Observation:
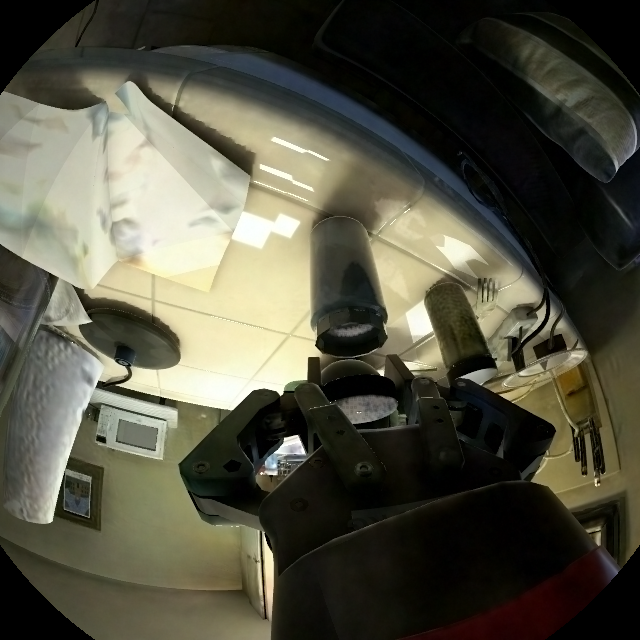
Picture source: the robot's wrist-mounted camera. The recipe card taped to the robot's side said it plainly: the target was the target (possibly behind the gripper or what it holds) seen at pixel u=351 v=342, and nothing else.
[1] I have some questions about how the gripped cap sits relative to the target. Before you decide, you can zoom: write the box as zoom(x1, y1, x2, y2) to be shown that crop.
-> zoom(250, 290, 410, 450)
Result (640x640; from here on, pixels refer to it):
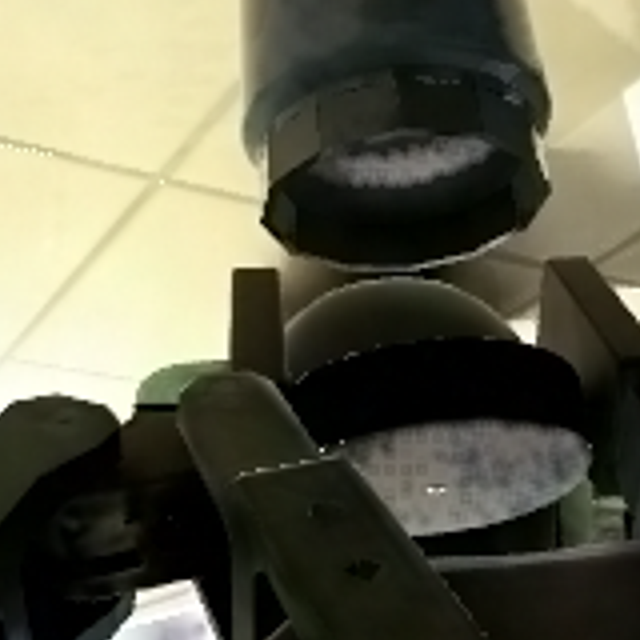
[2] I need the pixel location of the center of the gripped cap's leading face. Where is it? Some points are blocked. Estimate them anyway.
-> (428, 408)
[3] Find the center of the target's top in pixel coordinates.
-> (406, 208)
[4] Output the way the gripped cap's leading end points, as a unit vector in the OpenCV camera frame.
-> [-0.03, -0.77, 0.64]
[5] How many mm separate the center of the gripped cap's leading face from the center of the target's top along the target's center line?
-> 20 mm
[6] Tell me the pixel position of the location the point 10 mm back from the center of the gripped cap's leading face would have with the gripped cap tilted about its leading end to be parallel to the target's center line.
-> (434, 475)
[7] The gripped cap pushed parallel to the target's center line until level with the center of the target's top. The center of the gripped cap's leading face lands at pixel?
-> (414, 284)
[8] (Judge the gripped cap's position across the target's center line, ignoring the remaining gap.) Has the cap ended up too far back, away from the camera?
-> Yes
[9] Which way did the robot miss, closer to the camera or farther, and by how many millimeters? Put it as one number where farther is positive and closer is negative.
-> +24 mm
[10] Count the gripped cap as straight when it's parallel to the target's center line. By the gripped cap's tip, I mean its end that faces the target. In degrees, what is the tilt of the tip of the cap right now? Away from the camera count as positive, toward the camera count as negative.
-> +6°
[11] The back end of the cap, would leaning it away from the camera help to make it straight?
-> Yes
